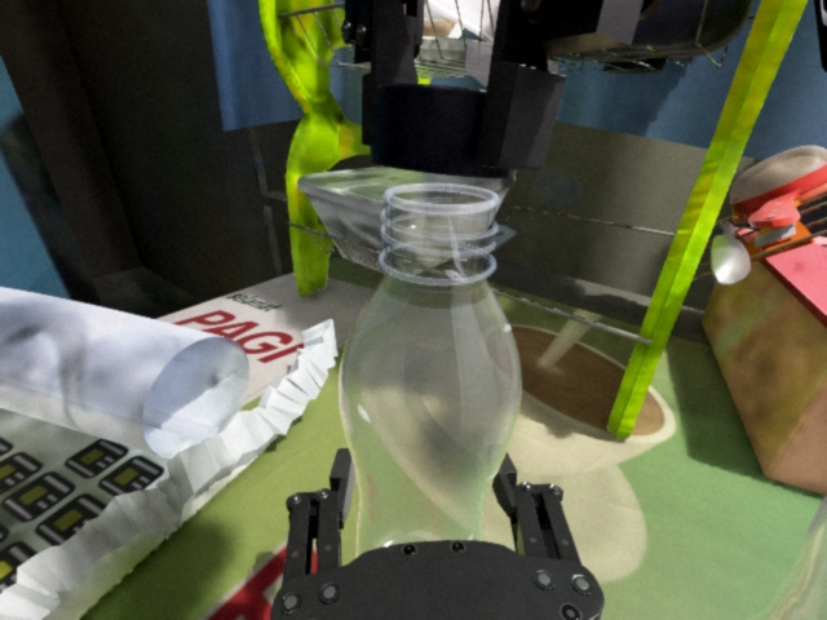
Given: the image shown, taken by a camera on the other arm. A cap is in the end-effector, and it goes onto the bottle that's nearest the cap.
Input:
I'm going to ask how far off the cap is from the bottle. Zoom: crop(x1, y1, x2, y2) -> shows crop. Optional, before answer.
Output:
crop(340, 10, 570, 240)
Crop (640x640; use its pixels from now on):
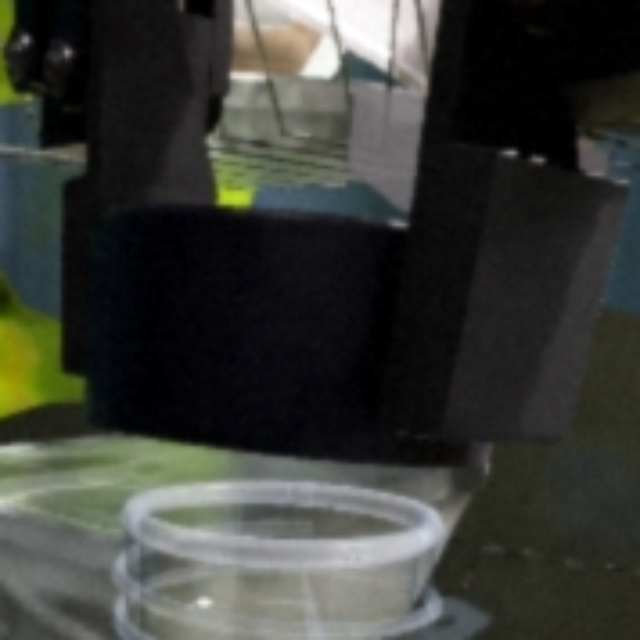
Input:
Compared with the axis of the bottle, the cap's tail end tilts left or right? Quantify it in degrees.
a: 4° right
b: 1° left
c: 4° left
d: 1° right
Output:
a
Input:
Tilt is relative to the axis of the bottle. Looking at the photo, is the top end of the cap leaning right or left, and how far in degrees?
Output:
Right, 4°
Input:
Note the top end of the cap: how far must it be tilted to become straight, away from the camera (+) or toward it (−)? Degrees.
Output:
-3°
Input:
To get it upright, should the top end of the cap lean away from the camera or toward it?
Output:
toward
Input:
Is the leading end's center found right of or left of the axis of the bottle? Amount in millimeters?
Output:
0 mm
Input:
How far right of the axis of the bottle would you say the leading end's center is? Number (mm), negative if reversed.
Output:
0
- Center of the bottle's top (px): (280, 506)
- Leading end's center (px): (284, 439)
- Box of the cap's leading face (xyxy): [84, 415, 488, 468]
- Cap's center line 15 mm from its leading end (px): (304, 270)
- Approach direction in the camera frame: [-0.02, 0.89, 0.46]
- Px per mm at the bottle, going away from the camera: 1.8
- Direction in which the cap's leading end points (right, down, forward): [-0.09, 0.90, 0.42]
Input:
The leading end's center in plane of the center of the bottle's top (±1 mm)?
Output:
No
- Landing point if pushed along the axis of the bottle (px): (280, 506)
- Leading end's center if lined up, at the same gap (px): (284, 438)
